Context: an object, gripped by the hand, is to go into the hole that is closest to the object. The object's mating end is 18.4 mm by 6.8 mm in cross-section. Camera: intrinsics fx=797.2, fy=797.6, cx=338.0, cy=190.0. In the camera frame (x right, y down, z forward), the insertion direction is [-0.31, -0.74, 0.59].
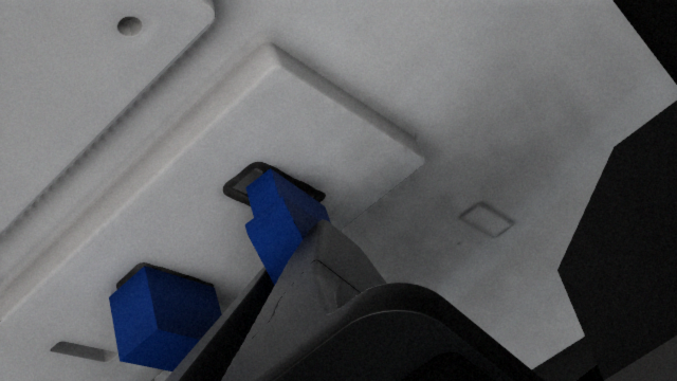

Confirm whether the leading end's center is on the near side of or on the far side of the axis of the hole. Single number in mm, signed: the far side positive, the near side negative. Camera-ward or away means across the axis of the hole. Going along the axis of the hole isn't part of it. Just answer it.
-0.6

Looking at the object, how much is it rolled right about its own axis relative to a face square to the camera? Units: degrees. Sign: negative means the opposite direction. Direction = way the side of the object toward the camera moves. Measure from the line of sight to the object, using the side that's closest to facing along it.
-28

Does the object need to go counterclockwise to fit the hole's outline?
Yes

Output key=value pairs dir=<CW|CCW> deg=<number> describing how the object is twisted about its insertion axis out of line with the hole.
dir=CW deg=5

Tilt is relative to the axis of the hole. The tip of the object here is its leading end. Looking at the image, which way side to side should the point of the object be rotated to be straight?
Left

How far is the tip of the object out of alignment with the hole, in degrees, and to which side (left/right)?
2 degrees, right

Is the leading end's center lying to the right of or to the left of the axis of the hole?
Right

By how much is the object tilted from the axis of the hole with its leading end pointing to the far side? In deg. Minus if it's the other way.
+4

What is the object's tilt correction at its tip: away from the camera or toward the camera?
The tip needs 4° toward the camera.
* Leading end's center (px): [286, 197]
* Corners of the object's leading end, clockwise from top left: [245, 187], [270, 168], [325, 206], [301, 224]
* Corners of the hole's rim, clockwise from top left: [230, 189], [255, 167], [317, 197], [293, 217]
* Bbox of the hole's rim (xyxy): [230, 167, 317, 217]
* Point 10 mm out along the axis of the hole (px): [288, 230]
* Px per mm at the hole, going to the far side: 2.9
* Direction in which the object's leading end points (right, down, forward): [-0.27, -0.71, 0.66]
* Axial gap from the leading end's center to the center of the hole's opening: 2.4 mm
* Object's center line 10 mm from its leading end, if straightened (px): [300, 234]
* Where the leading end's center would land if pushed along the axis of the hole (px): [283, 188]
